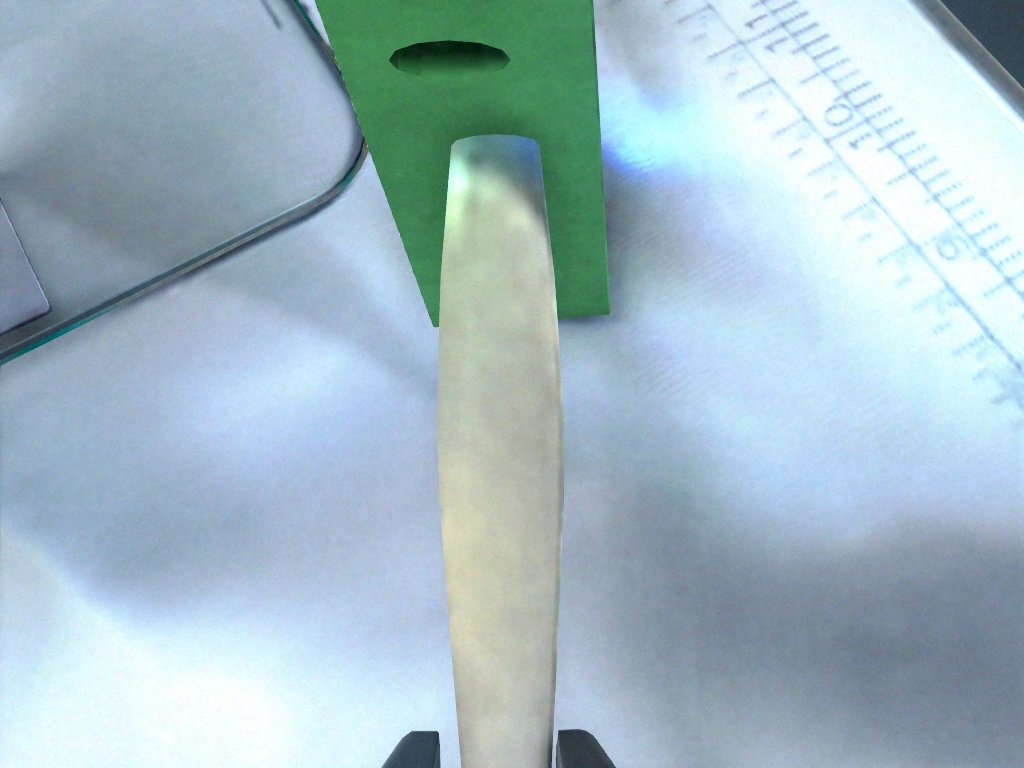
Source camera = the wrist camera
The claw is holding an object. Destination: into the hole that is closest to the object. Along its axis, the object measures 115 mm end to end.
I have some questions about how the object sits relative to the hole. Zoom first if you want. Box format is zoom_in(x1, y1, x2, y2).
zoom_in(250, 0, 790, 540)
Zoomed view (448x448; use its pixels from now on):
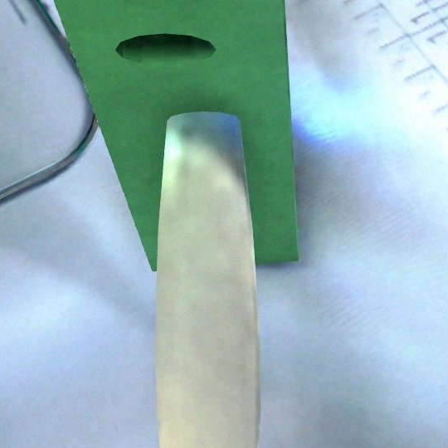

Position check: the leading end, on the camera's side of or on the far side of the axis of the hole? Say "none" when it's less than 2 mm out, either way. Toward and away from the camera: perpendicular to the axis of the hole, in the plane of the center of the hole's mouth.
Far side
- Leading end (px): (203, 120)
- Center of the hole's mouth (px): (165, 49)
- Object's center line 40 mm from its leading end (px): (208, 394)
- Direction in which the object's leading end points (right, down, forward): [-0.02, -0.91, 0.41]
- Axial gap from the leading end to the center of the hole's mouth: 8 mm
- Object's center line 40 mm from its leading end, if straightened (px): (210, 394)
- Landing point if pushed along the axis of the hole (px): (202, 71)
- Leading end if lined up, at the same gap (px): (166, 99)
